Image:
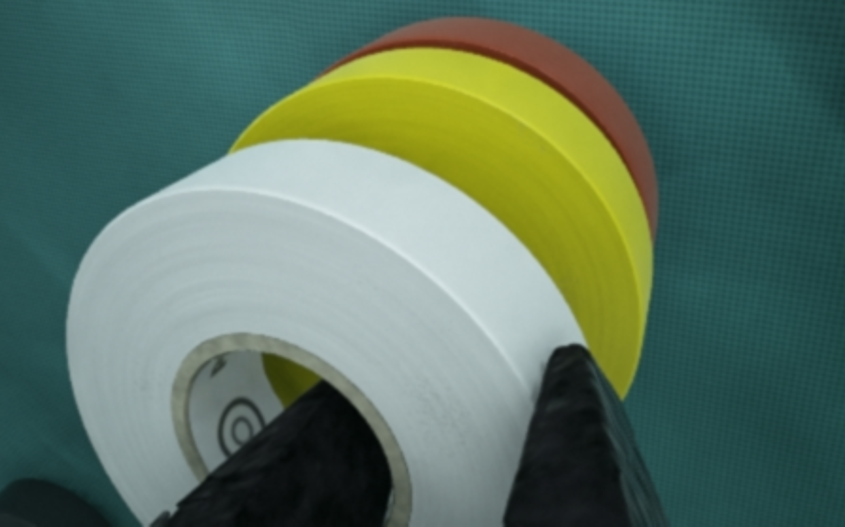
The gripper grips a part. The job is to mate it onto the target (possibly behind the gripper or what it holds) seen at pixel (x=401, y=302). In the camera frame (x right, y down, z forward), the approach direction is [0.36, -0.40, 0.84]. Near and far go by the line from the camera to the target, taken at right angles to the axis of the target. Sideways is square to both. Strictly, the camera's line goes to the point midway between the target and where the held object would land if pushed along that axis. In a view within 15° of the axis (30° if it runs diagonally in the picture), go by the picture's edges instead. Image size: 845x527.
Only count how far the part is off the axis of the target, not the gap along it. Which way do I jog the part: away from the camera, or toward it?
toward

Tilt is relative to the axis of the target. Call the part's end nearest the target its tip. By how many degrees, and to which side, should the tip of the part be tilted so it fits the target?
3.8° to the left

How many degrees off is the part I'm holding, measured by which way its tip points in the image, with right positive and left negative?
3.8°

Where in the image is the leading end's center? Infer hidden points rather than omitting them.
[349, 378]

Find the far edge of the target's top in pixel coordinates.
[308, 434]

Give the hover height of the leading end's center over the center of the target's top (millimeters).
15.8 mm

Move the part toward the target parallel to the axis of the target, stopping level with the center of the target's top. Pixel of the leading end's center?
[386, 326]
